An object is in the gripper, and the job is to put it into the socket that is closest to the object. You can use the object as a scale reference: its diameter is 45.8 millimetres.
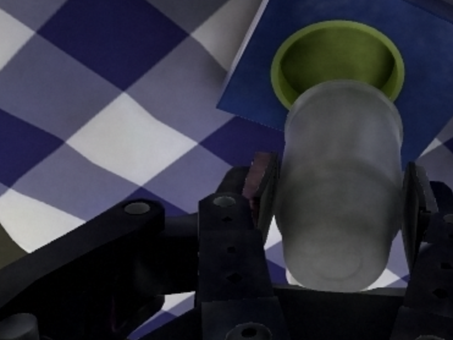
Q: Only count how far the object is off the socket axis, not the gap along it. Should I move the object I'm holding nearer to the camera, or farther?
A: I should move it nearer.
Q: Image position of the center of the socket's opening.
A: (338, 77)
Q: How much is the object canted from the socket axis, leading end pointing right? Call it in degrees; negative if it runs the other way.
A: +3
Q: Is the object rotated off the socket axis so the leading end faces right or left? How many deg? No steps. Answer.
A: 3 degrees right
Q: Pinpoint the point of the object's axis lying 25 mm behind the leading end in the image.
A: (341, 167)
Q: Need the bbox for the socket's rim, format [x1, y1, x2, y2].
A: [278, 26, 397, 121]
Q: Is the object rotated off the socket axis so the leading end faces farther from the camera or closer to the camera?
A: Farther
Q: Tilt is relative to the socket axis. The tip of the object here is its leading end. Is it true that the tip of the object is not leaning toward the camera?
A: Yes
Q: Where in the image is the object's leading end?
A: (344, 132)
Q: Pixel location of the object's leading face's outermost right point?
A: (402, 131)
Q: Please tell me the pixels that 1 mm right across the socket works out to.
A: 2.5
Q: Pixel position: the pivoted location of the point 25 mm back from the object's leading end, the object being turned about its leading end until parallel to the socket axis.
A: (346, 181)
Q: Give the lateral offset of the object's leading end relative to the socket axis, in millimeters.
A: 13.7
